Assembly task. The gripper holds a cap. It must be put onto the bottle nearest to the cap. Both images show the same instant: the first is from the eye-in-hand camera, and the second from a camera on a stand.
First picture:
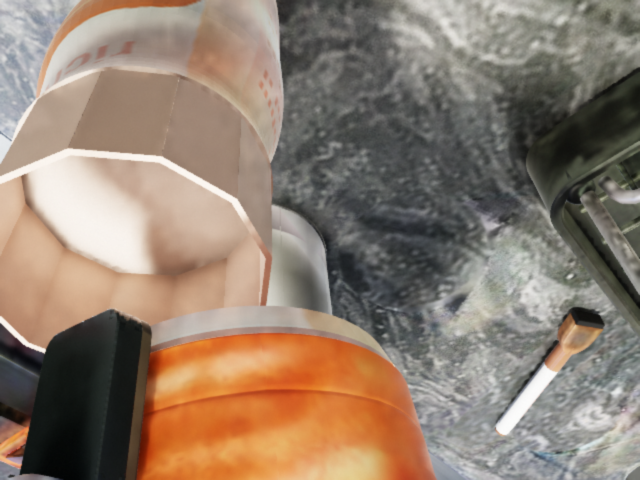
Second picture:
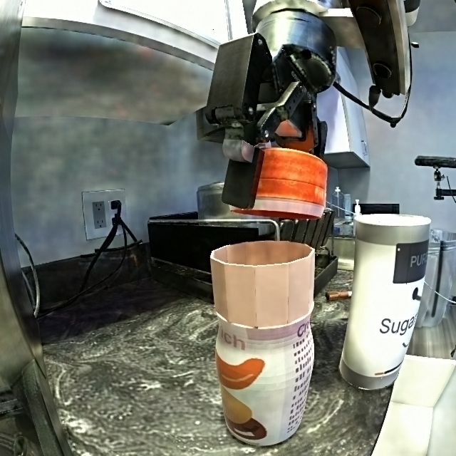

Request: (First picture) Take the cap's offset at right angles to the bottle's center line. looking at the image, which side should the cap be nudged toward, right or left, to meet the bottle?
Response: left
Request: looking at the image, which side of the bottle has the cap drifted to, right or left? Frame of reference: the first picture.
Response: right
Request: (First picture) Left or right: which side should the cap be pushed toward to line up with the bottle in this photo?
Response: left
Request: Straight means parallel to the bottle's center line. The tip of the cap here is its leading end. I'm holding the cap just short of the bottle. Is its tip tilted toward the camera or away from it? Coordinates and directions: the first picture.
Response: Toward the camera.
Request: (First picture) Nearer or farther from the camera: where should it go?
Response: nearer
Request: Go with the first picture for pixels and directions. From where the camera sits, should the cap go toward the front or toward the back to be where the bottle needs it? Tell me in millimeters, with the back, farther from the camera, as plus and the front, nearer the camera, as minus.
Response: -12.3 mm
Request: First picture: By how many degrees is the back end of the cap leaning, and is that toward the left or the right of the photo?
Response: 8°, toward the right.
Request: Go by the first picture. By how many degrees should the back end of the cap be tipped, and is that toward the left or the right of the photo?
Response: 8°, toward the left.
